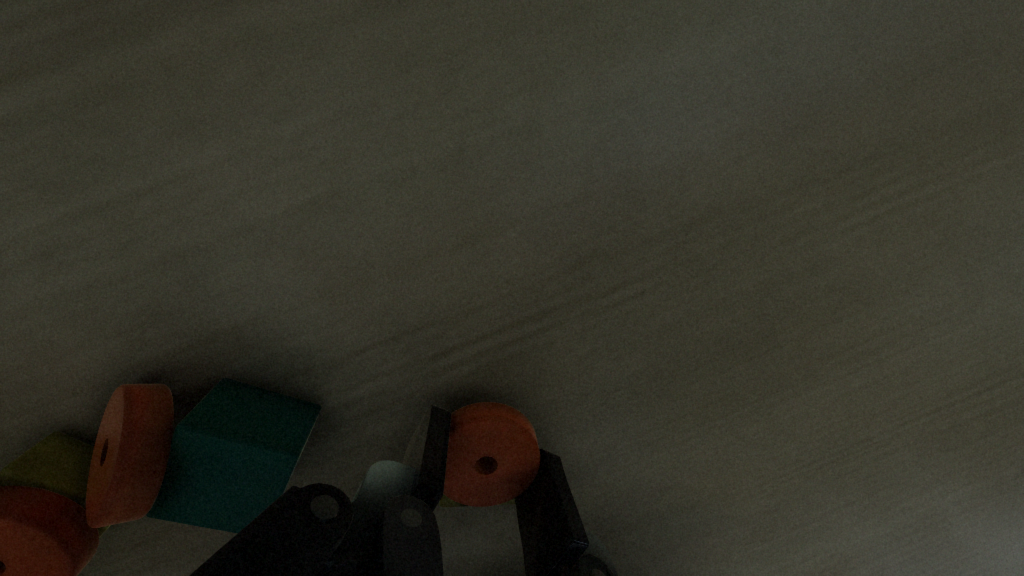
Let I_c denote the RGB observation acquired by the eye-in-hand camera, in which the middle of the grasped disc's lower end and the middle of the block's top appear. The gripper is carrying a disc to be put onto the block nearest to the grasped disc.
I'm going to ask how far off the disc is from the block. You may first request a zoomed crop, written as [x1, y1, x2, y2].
[360, 320, 600, 560]
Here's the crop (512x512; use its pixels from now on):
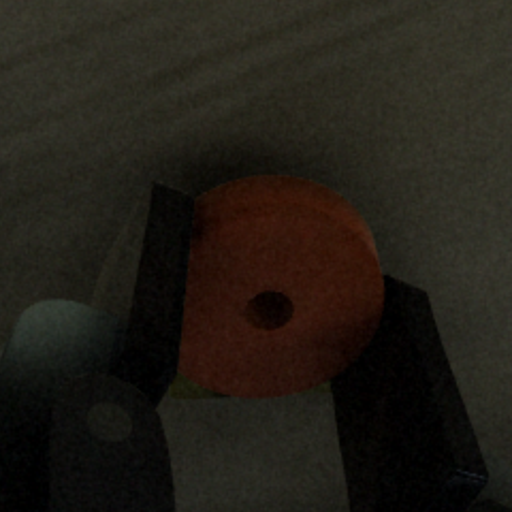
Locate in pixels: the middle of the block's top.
[267, 332]
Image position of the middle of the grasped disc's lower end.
[266, 265]
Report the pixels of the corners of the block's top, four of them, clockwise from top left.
[183, 261], [368, 259], [343, 395], [168, 403]
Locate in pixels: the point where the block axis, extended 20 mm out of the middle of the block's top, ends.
[282, 434]
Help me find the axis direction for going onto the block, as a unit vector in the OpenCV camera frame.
[-0.18, -0.32, 0.93]
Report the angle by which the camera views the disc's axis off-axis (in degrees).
41
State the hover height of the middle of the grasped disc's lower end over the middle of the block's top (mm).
1.4
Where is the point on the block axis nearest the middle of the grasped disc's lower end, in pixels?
[268, 338]
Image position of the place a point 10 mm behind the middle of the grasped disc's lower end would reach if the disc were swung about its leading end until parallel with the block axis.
[273, 310]
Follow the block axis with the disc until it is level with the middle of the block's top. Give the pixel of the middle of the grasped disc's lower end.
[265, 259]
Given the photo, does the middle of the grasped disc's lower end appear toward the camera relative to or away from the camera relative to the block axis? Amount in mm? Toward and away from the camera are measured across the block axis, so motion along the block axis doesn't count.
15.6 mm toward
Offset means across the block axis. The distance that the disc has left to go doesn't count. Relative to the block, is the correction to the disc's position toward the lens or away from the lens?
Away from the lens
